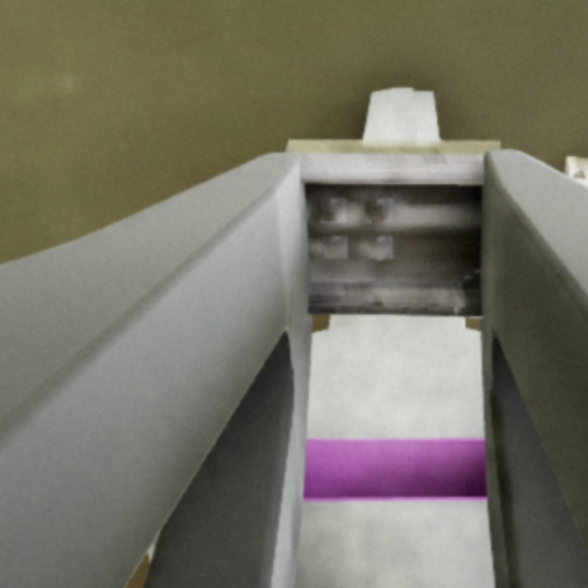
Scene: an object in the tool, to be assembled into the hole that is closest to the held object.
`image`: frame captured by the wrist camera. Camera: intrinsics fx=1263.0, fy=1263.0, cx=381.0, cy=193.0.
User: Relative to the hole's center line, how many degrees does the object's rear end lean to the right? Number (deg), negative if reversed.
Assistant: 0
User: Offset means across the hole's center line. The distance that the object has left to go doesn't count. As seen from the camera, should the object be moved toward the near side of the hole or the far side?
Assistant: near
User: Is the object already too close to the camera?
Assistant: No
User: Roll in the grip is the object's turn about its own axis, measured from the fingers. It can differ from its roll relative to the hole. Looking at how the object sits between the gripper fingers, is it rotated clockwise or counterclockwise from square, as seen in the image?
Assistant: Clockwise
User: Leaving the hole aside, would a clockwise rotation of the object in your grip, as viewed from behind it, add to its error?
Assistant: Yes
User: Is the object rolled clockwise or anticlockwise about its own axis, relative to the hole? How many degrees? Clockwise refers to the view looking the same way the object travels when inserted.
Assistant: Clockwise, 3 degrees
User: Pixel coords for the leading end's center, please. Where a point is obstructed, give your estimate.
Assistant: (396,306)
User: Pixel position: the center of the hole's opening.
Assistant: (392,468)
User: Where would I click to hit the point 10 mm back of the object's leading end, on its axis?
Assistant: (393,192)
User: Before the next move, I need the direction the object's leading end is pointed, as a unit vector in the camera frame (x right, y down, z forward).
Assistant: [0.03, 0.86, 0.51]
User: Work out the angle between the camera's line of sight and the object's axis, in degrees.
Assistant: 54 degrees
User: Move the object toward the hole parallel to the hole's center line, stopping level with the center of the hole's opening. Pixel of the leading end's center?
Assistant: (400,448)
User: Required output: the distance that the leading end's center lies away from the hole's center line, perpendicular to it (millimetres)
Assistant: 2 mm
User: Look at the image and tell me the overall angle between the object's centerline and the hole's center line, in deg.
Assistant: 1 degree
